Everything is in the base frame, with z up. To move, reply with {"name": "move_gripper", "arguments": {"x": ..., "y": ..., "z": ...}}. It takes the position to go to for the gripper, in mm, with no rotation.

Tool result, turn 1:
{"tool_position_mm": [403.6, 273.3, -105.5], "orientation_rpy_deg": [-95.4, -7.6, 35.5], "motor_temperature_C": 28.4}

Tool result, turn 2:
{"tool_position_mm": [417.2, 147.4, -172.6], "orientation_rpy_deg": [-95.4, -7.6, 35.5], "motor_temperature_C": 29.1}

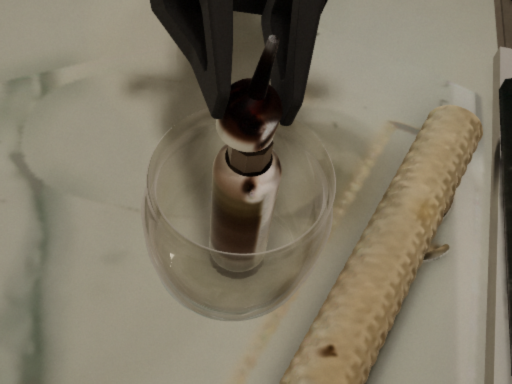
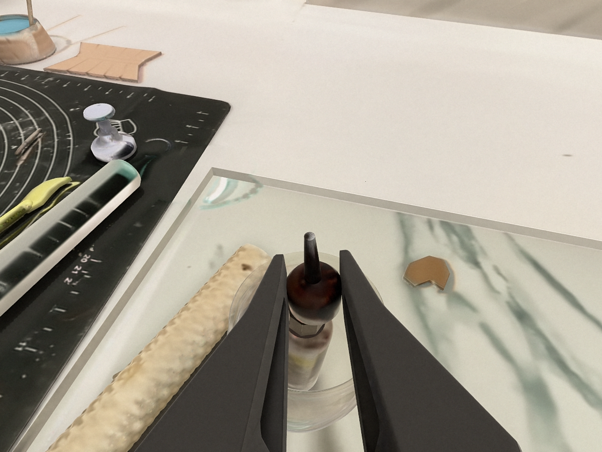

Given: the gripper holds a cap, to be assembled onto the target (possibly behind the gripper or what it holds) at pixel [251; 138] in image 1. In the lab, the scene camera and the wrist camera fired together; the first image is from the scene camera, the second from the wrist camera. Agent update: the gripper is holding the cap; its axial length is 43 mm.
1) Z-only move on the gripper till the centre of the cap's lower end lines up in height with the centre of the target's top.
{"name": "move_gripper", "arguments": {"x": 417.2, "y": 147.4, "z": -177.0}}
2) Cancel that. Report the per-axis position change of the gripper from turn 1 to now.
[13.6, -125.9, -67.1]
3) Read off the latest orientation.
[-95.4, -7.6, 35.5]
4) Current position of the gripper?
[417.2, 147.4, -172.6]
